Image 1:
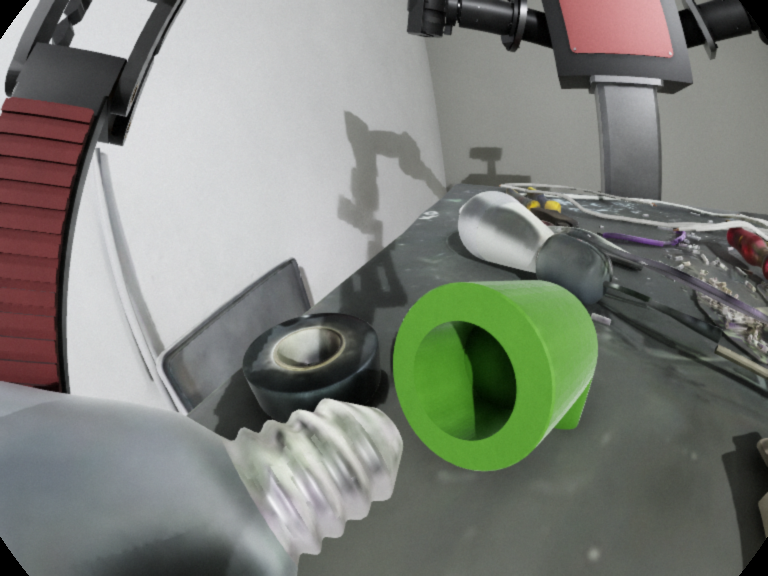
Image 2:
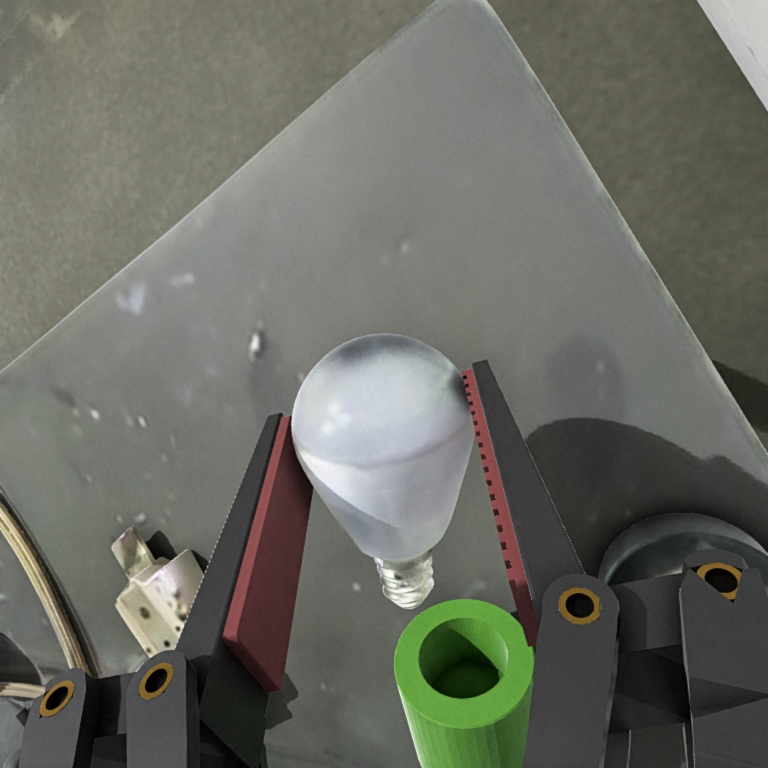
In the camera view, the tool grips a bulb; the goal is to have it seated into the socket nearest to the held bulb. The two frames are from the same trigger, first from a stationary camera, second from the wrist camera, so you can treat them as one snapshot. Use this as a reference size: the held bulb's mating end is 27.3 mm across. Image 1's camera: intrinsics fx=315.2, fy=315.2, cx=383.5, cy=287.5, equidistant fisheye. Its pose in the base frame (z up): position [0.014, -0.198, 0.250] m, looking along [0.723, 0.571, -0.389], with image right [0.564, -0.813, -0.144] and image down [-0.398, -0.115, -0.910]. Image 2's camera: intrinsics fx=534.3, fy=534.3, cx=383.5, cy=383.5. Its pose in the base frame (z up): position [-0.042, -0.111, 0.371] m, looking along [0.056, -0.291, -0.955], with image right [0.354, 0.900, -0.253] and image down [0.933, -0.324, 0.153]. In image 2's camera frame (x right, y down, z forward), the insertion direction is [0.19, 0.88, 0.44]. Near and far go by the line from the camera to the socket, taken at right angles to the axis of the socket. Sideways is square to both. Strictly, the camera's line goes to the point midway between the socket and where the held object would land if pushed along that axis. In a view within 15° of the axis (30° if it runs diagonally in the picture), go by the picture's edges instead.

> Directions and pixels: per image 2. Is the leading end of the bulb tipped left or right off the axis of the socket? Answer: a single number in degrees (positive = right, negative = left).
-3.3
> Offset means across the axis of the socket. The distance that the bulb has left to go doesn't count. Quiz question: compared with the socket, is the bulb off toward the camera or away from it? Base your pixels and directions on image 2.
Toward it
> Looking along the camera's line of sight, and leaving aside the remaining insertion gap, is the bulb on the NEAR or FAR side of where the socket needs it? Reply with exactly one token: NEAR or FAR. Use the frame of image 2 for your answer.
NEAR
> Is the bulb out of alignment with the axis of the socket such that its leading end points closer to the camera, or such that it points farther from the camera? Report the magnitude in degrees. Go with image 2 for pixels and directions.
closer, 12.5 degrees
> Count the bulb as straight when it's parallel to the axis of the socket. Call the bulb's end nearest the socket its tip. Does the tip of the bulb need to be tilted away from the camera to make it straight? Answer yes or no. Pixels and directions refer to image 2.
yes
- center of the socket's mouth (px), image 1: [459, 382]
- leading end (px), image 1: [389, 428]
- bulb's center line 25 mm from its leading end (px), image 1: [227, 513]
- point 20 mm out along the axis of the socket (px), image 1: [401, 406]
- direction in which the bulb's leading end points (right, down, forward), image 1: [0.76, -0.25, 0.60]
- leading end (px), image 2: [411, 603]
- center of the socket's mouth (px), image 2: [462, 655]
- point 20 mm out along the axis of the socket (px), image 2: [455, 616]
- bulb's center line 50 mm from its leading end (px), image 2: [387, 459]
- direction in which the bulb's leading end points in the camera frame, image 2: [0.15, 0.96, 0.24]
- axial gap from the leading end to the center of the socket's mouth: 34.6 mm
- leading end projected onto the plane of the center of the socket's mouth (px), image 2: [427, 672]
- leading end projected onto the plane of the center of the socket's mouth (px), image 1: [505, 373]
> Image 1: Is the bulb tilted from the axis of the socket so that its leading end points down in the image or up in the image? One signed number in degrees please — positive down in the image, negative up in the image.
-9.6
